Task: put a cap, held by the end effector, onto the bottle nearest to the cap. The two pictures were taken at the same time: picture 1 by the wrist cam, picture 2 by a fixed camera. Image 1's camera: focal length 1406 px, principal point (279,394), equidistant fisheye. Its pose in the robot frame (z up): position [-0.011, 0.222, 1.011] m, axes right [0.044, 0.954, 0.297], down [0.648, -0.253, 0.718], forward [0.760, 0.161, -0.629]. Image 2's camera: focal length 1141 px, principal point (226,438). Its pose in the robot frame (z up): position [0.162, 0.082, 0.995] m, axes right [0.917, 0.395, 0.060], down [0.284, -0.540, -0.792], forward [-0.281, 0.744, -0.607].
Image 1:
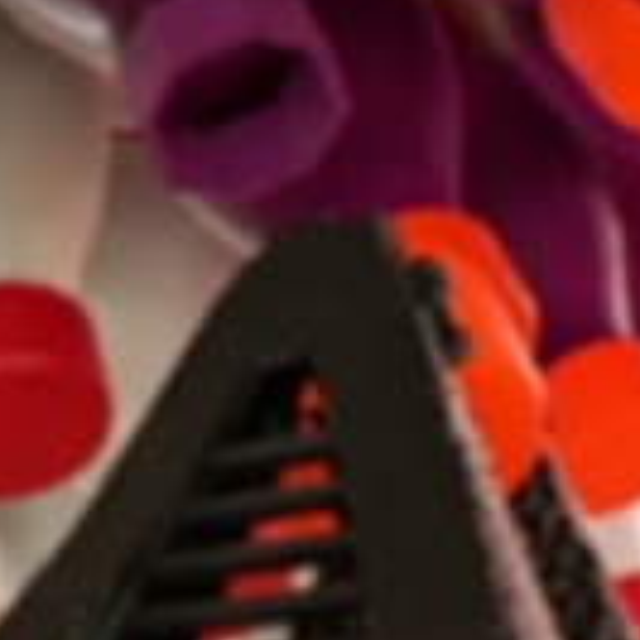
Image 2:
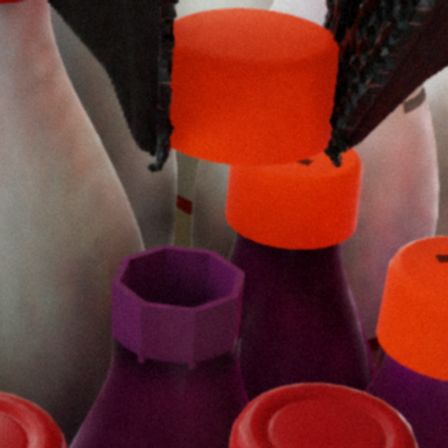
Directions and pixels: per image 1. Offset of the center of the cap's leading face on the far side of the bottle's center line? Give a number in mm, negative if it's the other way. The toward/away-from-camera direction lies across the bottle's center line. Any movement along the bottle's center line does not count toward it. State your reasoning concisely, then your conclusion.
Image 1: leading end at (359,357), bottle at (246,118)
Image 2: leading end at (244,128), bottle at (179,276)
Let g be the gap along the axis, d the offset away from image 1's camera, and s the offset to the right in image 1
s ≈ -0.1 mm
In image 1 it looks 26.9 mm out along the axis: 0.65 g + 0.76 d = 26.9
In image 2 it looks 25.3 mm out along the axis: 0.87 g - 0.06 d + 0.49 s = 25.3
Solving: g = 29.8 mm, d = 9.9 mm
Answer: 9.9

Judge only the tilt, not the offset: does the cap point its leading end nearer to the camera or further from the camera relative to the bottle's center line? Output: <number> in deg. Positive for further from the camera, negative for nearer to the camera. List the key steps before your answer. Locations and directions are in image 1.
If it were straight, the cap would be seen about 51° from end-on
It's seen about 50° from end-on
Its tail end leans 51 - 50 = 1° nearer to the camera, so its leading end points further from the camera
Answer: 1

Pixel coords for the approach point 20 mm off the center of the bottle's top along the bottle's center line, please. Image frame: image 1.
(301,233)

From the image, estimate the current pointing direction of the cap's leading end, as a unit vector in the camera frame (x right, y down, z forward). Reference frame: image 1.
[-0.29, -0.72, 0.64]

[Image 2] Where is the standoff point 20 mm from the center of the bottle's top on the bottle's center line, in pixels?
(182,175)

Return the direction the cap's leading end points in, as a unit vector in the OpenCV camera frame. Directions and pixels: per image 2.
[-0.05, 0.79, 0.61]

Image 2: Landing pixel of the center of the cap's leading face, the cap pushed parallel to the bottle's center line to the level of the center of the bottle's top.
(233,282)

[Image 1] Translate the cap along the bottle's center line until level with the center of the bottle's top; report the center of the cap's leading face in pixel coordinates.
(273,178)

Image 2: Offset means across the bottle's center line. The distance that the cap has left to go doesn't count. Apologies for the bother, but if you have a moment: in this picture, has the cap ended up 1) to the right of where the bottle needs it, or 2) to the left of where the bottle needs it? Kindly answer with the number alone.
1

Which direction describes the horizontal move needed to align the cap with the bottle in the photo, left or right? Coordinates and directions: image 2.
Left
